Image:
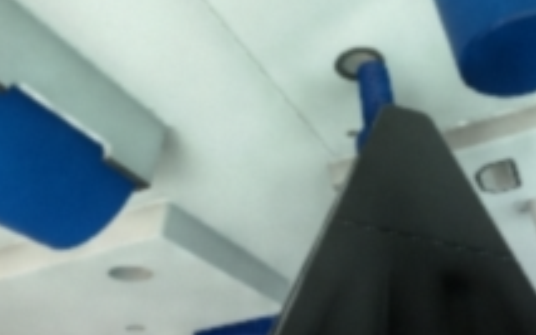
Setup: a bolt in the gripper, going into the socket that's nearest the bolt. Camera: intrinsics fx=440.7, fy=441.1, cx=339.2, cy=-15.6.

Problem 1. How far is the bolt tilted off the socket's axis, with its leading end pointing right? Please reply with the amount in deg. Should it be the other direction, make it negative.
0
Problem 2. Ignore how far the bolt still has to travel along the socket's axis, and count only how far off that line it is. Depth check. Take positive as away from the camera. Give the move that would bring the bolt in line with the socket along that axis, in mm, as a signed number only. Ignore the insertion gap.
-2
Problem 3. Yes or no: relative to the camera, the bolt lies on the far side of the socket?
Yes
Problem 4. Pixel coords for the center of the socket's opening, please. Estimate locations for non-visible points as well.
(359,64)
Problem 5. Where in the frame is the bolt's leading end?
(372,70)
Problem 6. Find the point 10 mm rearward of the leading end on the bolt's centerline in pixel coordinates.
(377,101)
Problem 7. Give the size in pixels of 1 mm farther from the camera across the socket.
2.5
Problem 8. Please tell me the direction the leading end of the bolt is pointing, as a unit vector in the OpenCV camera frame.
[-0.06, -0.58, 0.81]
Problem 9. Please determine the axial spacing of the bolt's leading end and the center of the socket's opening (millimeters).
1
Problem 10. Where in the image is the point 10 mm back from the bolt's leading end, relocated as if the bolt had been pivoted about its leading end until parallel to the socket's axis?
(377,102)
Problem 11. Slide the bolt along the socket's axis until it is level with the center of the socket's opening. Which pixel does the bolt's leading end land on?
(372,68)
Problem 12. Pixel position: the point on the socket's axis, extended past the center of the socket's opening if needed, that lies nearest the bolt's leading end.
(360,66)
